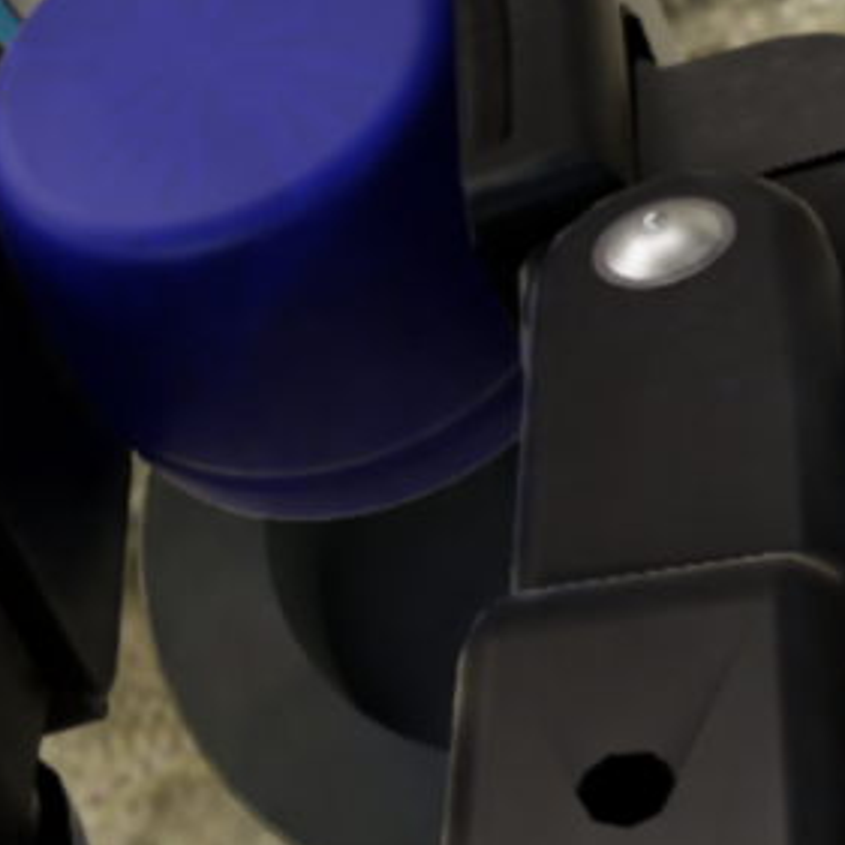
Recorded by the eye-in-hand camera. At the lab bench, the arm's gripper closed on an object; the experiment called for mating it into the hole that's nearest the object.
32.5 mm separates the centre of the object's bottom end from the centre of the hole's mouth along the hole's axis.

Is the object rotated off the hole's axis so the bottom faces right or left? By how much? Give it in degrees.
2° right
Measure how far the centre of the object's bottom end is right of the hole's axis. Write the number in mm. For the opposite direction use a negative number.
-0.9
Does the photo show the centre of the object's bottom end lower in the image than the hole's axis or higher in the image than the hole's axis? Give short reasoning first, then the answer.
Bottom at (353, 308), hole at (496, 512)
Gap along the axis ≈ 32.5 mm
Pushed straight in, it lands at (479, 493)
Its miss has a component of 21.1 px up in the image
Scale that way ≈ 14.34 px/mm
Offset = 21.1 / 14.34 = 1.5 mm
Final answer: higher
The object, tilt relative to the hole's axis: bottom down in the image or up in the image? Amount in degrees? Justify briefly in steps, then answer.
Bottom at (353, 308)
20 mm back along its center line: (235, 76)
If it were straight, that would be at (249, 157)
The difference has a component of 90.5 px up in the image
At about 16.88 px/mm, that's 90.5 / 16.88 = 5.4 mm
Its rear end leans asin(5.4 / 20) = 16° that way, so its bottom points down in the image
Final answer: 16° down
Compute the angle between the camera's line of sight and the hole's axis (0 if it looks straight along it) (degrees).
22
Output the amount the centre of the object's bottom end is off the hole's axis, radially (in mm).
1.7
